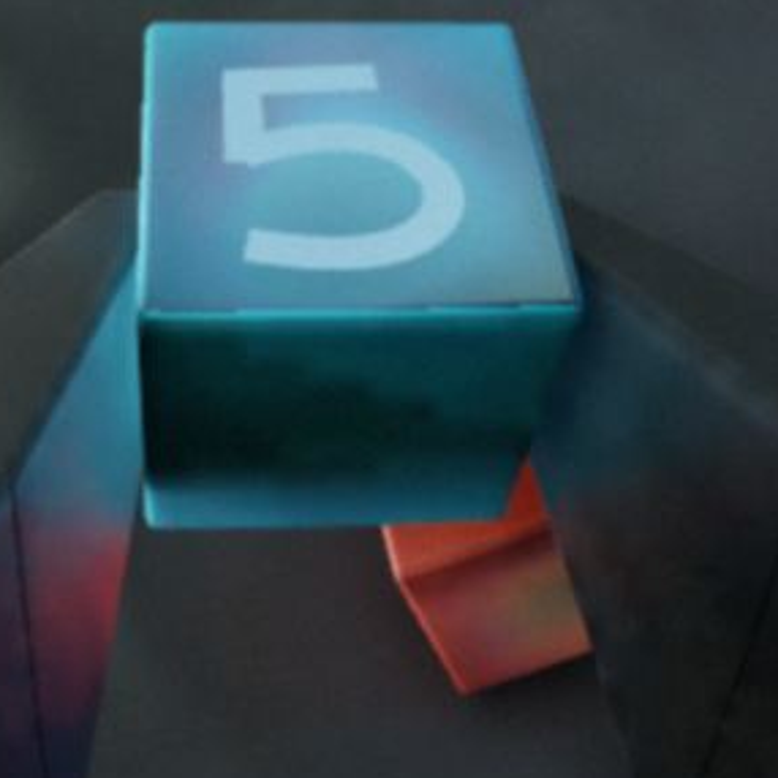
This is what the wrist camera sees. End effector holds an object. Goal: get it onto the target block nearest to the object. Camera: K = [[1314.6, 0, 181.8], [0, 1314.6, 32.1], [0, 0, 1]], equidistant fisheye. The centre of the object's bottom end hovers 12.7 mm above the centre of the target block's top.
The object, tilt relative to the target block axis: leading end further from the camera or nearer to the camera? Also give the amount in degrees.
8° further

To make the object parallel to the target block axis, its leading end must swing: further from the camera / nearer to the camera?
Nearer
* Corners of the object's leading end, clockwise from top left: (153, 256), (459, 253), (504, 522), (146, 531)
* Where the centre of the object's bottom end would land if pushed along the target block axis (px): (355, 456)
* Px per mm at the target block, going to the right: 10.4
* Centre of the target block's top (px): (508, 398)
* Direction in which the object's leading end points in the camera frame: [0.00, 0.76, 0.65]

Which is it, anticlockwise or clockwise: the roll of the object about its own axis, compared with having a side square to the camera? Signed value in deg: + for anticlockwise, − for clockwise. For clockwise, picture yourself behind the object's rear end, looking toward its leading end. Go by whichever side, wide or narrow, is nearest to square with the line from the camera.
+10
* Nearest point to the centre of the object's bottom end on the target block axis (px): (482, 320)

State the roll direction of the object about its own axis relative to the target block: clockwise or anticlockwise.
Clockwise
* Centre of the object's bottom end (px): (317, 383)
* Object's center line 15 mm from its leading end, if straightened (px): (263, 279)
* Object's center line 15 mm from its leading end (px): (331, 278)
